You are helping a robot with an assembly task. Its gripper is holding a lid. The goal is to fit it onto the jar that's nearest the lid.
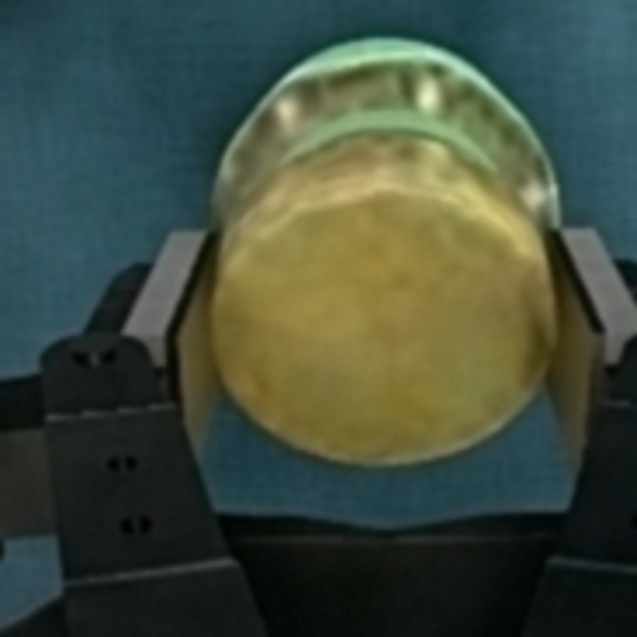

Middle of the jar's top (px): [386, 263]
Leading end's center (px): [382, 279]
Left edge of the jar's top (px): [245, 264]
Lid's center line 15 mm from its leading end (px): [382, 343]
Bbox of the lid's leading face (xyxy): [218, 134, 544, 402]
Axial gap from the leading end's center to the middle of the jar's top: 7.7 mm
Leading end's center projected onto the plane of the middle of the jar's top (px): [382, 262]
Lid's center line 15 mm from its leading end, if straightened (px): [382, 317]

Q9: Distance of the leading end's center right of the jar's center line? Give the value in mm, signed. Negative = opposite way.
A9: -0.6

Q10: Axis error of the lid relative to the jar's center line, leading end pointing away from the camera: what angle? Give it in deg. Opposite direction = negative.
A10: -15

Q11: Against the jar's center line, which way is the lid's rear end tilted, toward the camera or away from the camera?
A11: Away
